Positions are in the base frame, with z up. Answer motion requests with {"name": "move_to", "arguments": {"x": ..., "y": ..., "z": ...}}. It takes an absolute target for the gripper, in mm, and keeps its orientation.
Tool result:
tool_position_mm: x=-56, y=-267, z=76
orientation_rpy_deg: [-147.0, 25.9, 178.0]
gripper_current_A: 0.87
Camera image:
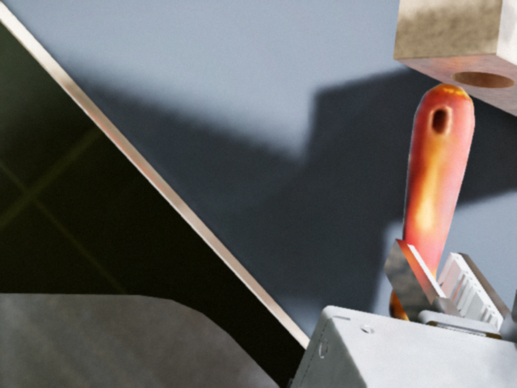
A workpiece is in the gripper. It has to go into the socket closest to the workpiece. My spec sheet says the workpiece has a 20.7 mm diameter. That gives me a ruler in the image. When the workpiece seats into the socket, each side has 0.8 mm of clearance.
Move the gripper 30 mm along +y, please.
{"name": "move_to", "arguments": {"x": -56, "y": -237, "z": 76}}
